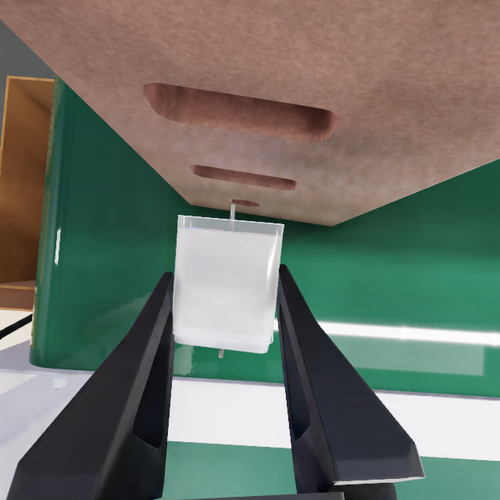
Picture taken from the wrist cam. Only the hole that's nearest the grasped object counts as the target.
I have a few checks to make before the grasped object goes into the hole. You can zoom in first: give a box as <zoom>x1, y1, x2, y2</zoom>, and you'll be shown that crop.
<zoom>50, 130, 360, 440</zoom>
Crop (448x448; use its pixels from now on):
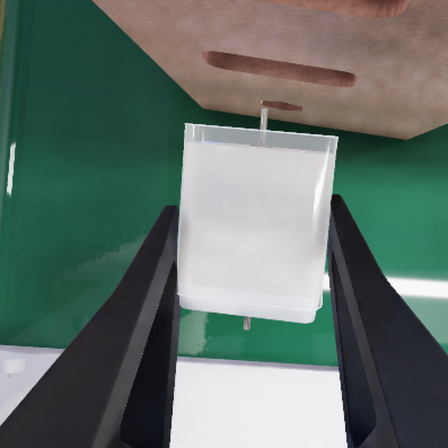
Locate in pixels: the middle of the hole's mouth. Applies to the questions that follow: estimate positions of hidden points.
(280, 70)
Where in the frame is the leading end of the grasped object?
(265, 107)
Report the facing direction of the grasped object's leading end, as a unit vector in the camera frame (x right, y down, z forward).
[0.09, -0.99, -0.08]
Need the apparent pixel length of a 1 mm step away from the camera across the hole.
0.9
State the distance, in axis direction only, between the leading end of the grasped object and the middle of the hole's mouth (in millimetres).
10.8 mm
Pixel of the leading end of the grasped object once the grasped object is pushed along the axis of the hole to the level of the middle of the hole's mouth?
(270, 69)
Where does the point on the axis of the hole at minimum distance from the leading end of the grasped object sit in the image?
(274, 108)
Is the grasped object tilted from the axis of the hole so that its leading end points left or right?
left
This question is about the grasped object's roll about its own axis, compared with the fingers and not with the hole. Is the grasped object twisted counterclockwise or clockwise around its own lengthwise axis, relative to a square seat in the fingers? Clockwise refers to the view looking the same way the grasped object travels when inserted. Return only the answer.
counterclockwise
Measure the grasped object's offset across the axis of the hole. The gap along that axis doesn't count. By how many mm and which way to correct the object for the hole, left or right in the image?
2.6 mm right
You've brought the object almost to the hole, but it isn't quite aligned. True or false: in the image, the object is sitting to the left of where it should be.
True
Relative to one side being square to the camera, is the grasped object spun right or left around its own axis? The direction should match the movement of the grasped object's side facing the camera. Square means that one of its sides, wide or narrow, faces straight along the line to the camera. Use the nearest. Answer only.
left
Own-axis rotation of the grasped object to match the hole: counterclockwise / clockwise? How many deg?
clockwise, 6°
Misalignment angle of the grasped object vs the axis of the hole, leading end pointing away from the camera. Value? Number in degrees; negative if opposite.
-6
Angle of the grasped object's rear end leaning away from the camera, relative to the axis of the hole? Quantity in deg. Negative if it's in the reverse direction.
+6
